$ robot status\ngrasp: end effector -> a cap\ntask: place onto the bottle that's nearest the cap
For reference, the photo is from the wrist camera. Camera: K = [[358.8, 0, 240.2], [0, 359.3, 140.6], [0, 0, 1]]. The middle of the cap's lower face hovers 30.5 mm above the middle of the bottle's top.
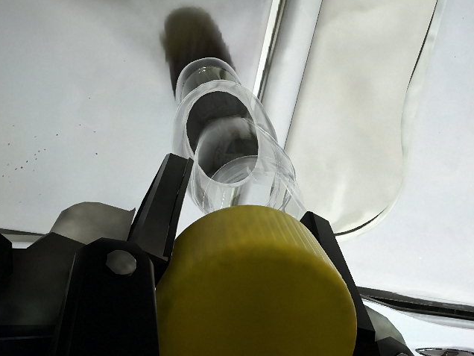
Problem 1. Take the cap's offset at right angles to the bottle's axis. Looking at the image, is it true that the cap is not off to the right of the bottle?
Yes
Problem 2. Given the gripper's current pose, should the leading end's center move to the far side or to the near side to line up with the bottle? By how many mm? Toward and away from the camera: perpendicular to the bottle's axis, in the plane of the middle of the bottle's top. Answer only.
5 mm to the far side
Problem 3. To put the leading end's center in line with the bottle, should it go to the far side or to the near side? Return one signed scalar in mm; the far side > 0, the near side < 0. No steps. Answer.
5
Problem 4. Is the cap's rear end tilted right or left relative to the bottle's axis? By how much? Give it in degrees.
0.4° right
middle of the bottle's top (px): (262, 226)
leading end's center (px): (243, 285)
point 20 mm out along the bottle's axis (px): (278, 263)
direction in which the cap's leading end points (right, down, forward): [-0.13, -0.20, 0.97]
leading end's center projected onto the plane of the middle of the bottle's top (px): (229, 222)
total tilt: 0.4°
